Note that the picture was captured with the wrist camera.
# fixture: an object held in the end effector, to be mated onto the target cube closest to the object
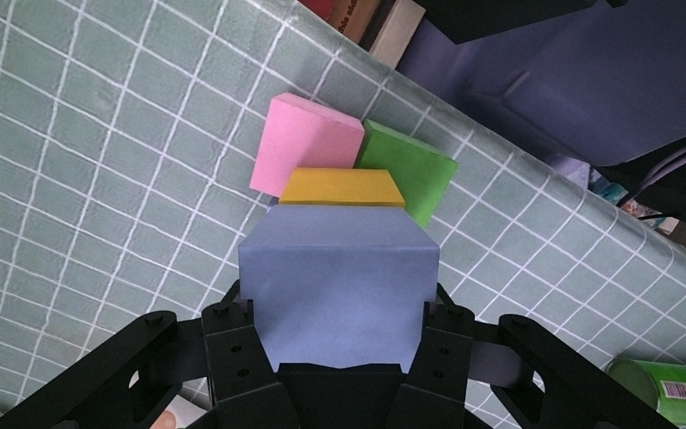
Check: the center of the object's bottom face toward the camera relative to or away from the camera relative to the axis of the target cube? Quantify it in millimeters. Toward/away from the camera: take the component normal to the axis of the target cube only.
away, 0.1 mm

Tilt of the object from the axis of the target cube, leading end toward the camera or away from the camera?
away

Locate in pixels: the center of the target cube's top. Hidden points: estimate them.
[340, 257]

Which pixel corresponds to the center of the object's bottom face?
[337, 265]

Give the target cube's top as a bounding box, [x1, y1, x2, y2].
[277, 200, 405, 307]

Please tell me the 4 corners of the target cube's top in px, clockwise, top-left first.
[277, 200], [405, 201], [395, 307], [283, 306]

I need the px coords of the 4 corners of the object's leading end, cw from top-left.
[274, 203], [403, 206], [395, 321], [277, 319]

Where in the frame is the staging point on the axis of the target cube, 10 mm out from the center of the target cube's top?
[340, 266]

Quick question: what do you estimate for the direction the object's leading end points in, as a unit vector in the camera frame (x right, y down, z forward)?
[-0.02, -0.23, 0.97]

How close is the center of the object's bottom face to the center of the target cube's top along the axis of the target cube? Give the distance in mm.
8.4 mm

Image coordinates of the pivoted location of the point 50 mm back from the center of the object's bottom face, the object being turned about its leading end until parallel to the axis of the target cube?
[338, 326]

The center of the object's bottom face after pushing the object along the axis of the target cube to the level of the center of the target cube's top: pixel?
[337, 257]
